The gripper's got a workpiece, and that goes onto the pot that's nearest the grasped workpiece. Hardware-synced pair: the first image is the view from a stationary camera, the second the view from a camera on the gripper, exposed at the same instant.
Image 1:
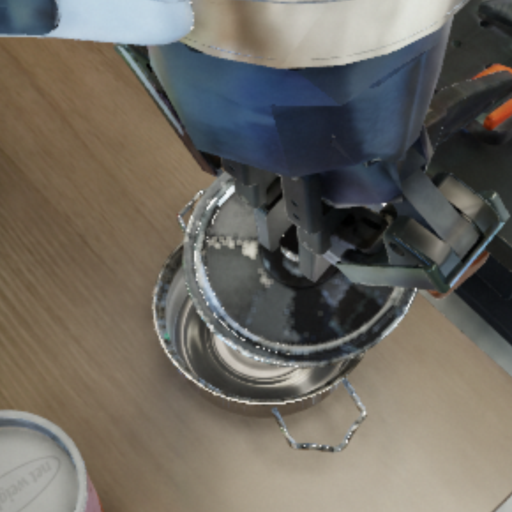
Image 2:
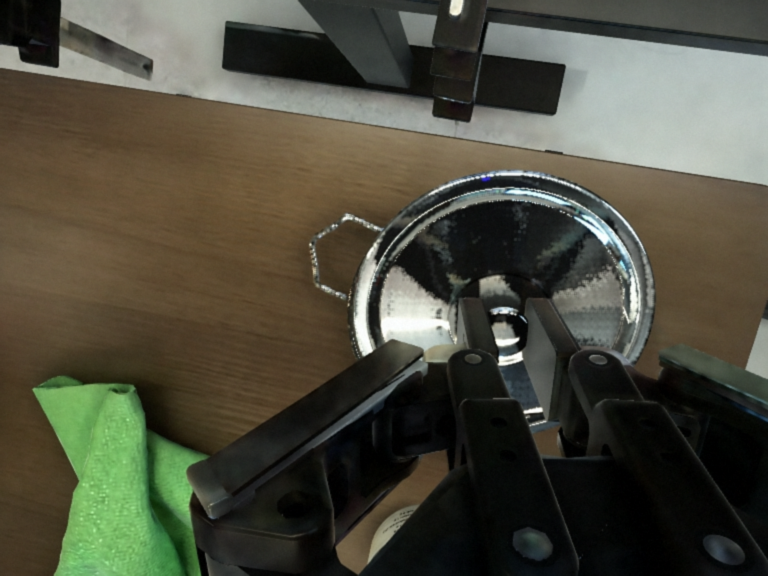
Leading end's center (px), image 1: x=302, y=251
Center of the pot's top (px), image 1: x=265, y=301
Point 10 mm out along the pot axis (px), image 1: x=266, y=289
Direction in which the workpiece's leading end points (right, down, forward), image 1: [0.07, 0.34, 0.94]
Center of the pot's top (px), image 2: x=465, y=320
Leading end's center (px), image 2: x=498, y=316
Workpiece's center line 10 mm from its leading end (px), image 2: x=502, y=330
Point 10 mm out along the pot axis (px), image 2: x=466, y=327
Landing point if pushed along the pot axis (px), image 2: x=490, y=295
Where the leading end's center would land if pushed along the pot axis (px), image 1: x=297, y=297
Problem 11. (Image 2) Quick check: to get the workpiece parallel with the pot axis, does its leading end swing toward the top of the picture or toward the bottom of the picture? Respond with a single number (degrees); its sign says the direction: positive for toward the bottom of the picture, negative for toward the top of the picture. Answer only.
13.4
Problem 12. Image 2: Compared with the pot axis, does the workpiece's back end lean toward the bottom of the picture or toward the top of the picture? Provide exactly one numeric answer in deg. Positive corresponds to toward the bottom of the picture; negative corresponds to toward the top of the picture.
13.4
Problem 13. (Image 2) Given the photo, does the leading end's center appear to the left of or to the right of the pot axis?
Right
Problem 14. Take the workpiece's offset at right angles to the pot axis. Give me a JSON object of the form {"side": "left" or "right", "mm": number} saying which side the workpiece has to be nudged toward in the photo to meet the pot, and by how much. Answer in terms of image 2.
{"side": "left", "mm": 9.5}
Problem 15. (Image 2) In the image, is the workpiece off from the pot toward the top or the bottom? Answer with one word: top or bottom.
top
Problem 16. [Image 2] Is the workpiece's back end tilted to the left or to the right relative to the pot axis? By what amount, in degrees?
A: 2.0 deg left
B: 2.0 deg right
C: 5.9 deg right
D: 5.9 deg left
B
